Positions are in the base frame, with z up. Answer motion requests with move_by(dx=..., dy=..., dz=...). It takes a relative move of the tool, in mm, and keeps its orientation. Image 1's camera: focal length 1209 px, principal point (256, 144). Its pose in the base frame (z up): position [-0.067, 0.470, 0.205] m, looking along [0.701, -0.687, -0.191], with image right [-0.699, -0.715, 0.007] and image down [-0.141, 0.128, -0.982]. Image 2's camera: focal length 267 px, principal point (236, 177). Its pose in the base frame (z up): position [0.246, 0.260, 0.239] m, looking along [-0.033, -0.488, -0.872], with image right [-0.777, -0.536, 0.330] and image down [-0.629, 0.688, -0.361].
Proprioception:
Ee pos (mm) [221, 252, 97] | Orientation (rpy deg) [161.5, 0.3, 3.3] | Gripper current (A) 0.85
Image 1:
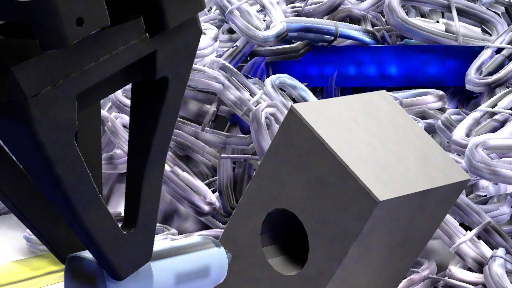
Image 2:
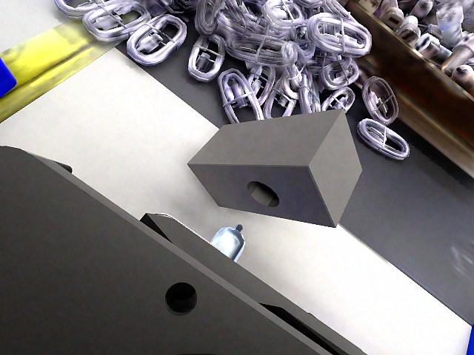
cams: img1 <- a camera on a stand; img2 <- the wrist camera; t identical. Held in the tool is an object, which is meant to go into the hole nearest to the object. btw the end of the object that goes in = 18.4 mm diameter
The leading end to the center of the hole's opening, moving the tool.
move_by(dx=0, dy=-26, dz=0)
